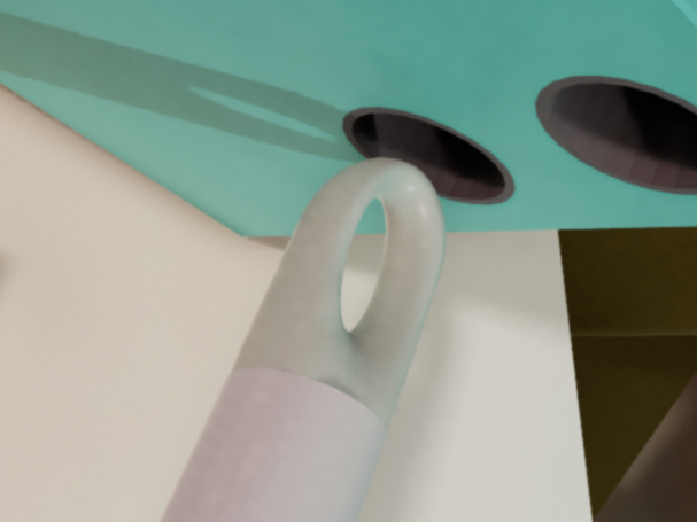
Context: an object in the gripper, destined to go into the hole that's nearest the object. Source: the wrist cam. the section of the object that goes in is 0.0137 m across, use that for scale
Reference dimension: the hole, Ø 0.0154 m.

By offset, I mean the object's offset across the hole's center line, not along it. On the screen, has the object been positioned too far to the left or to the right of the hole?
It has been positioned too far to the left.
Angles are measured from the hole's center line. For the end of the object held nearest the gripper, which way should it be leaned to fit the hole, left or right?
left
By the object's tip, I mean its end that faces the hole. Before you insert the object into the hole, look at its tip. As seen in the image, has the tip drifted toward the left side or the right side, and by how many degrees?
The left side, 2 degrees
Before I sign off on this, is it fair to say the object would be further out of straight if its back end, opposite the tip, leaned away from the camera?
No
